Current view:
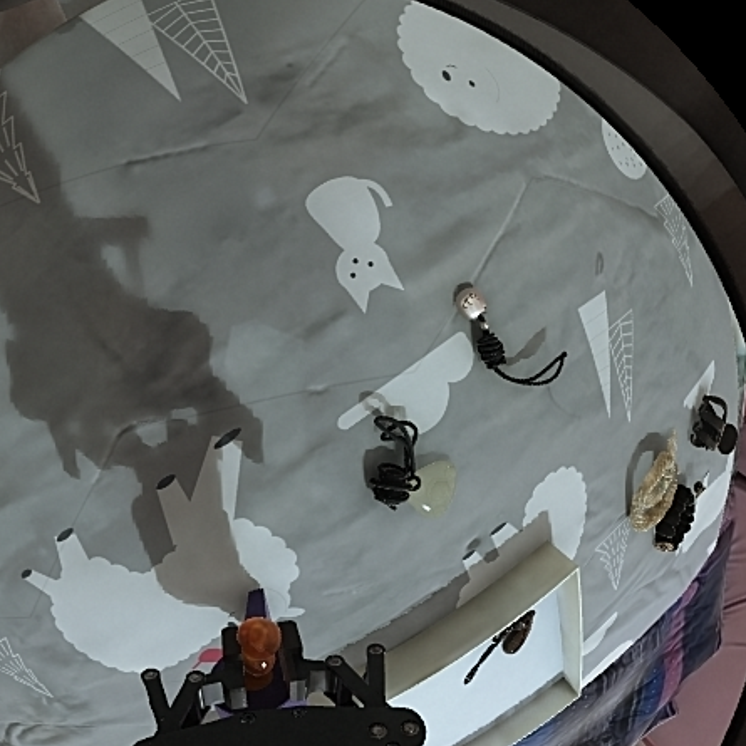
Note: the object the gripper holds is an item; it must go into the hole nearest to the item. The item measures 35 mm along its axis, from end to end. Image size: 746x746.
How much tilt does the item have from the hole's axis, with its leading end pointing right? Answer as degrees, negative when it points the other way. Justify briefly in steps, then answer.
Leading end at (257, 673)
30 mm back along its center line: (258, 633)
If it were straight, that would be at (243, 629)
The difference has a component of 13.4 px right
At about 2.49 px/mm, that's 13.4 / 2.49 = 5.4 mm
Its rear end leans asin(5.4 / 30) = 10° that way, so its leading end points left
So: -10
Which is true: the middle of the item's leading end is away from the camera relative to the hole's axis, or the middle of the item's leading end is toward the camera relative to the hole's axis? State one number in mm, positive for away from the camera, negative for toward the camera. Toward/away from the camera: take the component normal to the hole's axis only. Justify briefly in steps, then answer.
Leading end at (257, 673), hole at (253, 676)
Gap along the axis ≈ 0.1 mm
Pushed straight in, it lands at (257, 673)
Its miss has a component of 1.8 px away from the camera
Scale that way ≈ 1.65 px/mm
Offset = 1.8 / 1.65 = 1.1 mm
So: +1.1
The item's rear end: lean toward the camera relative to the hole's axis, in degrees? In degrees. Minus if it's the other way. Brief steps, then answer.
Leading end at (257, 673)
30 mm back along its center line: (258, 633)
If it were straight, that would be at (243, 629)
The difference has a component of 7.3 px toward the camera
At about 1.7 px/mm, that's 7.3 / 1.7 = 4.3 mm
Its rear end leans asin(4.3 / 30) = 8° that way, so its leading end points away from the camera
So: +8
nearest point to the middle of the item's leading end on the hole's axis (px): (253, 676)
